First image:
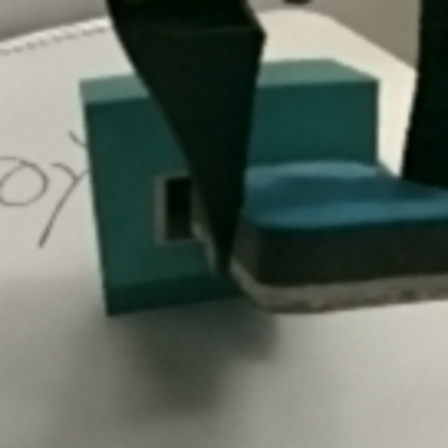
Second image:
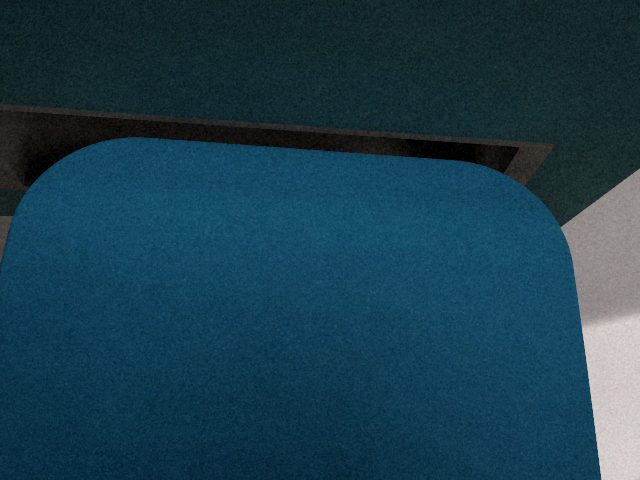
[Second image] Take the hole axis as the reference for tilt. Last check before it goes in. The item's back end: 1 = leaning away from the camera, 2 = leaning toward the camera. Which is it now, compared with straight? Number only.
2
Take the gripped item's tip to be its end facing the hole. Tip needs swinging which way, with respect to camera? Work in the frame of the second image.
Toward the camera.
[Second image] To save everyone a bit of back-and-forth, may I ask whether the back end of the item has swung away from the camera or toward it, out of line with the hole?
Toward
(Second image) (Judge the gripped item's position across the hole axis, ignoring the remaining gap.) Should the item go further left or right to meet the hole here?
left
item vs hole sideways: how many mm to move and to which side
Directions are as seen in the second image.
4.8 mm, left
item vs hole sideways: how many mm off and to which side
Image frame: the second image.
4.8 mm, right
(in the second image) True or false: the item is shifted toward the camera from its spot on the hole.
True
